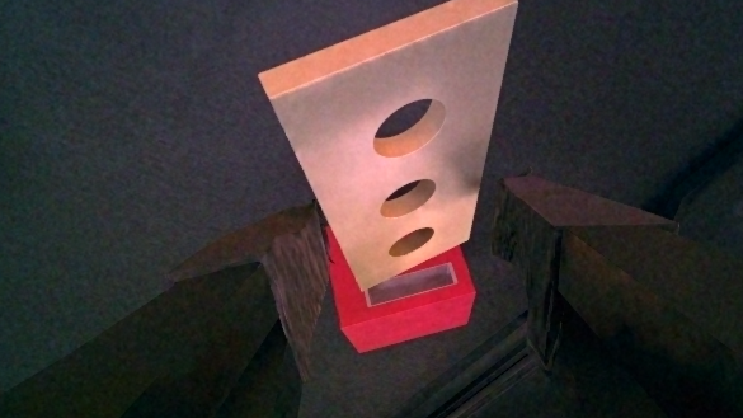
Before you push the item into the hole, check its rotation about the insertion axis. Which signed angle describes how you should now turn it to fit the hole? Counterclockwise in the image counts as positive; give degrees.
-12°
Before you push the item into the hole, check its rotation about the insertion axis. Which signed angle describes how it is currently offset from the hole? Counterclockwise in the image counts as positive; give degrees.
+12°
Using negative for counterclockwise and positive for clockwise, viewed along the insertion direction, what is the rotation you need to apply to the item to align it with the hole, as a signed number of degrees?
+12°
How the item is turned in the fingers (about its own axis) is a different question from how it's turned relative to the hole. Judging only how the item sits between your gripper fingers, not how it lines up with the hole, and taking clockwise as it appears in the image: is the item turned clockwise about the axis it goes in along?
No
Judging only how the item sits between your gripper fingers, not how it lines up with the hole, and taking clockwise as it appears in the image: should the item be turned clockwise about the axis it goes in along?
Yes
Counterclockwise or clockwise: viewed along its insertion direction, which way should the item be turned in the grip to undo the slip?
It should be turned clockwise in the grip.
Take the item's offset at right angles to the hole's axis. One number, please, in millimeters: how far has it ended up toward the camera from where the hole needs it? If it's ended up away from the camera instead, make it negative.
+18.4 mm
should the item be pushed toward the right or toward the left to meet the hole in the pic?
toward the left
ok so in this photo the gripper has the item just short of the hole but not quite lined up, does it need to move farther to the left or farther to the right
farther to the left
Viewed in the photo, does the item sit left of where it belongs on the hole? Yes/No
No
